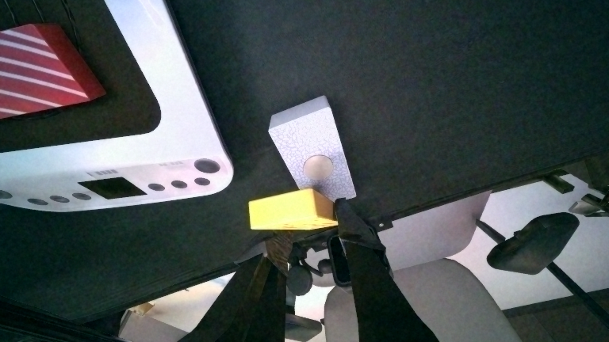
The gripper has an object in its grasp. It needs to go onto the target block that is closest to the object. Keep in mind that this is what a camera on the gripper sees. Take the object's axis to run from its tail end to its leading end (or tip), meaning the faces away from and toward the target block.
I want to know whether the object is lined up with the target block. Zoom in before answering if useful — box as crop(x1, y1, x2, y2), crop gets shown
crop(200, 60, 460, 320)
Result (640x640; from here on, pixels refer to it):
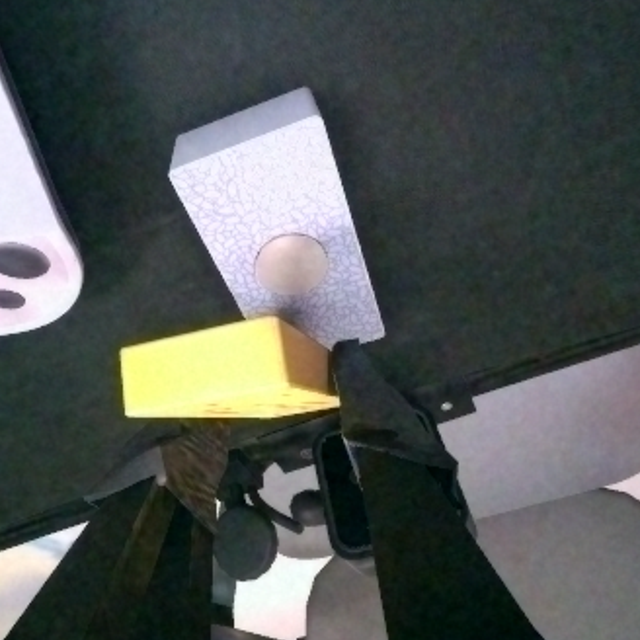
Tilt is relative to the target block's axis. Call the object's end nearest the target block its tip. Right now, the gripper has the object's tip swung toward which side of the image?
Left
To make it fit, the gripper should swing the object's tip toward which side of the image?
Right
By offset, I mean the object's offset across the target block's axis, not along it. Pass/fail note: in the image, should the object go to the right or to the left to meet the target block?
To the right
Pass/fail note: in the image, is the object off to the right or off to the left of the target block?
Off to the left
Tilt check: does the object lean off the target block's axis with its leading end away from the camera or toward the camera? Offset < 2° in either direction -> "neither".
Toward
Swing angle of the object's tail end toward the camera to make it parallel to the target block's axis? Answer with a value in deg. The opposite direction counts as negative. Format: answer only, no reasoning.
+36
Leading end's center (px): (267, 356)
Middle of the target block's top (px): (292, 266)
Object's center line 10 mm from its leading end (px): (275, 404)
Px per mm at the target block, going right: 3.9
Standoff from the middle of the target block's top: 30.0 mm
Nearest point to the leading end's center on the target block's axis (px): (306, 350)
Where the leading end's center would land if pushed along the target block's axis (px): (260, 271)
